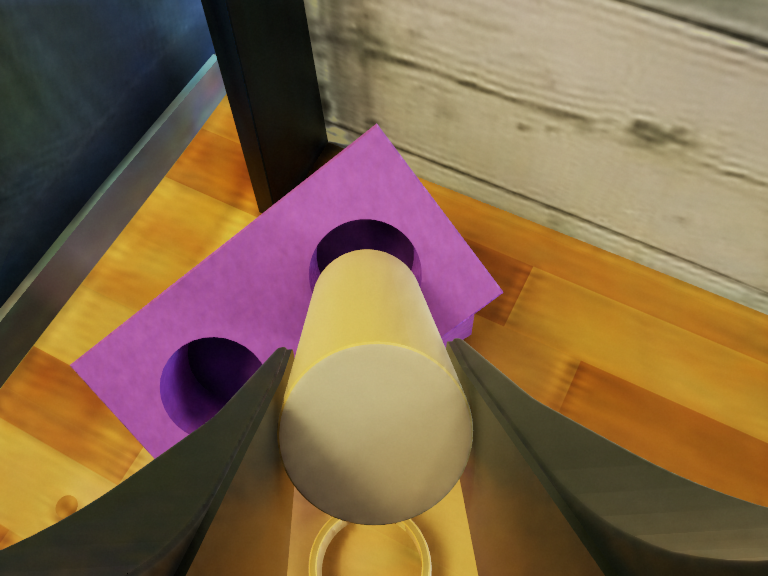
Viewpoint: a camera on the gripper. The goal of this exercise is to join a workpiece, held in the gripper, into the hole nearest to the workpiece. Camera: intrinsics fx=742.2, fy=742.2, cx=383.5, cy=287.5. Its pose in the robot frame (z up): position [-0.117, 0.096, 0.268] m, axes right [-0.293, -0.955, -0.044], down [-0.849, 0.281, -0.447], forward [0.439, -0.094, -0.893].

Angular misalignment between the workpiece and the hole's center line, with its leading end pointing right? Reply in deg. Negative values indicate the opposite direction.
-1
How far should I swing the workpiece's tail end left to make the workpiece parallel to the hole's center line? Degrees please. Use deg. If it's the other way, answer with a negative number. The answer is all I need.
1
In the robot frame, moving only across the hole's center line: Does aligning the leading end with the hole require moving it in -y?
yes
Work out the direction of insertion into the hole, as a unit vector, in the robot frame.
[0.61, -0.12, -0.78]
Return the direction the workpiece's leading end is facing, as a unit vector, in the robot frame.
[0.61, -0.11, -0.78]
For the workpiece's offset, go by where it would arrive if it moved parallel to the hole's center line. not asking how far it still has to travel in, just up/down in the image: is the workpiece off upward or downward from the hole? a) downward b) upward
a
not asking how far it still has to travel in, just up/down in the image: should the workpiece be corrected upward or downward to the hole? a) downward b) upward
b
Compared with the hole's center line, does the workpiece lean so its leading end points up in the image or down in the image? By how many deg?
0°
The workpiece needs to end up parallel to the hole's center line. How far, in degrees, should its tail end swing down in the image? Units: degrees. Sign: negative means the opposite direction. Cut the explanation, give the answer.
0
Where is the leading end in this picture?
[367, 303]
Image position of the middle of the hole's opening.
[365, 275]
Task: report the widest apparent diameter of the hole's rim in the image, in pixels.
113
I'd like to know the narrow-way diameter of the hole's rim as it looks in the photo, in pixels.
110
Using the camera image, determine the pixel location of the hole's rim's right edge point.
[421, 275]
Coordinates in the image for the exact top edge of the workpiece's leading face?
[366, 248]
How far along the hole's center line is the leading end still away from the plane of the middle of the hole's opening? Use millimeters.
Can't tell exactly from nearly end-on: about 0 to 7 mm. A side view would settle it.
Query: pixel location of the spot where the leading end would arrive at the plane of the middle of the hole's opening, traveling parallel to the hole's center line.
[367, 301]
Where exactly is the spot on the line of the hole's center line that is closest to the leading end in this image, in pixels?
[365, 276]
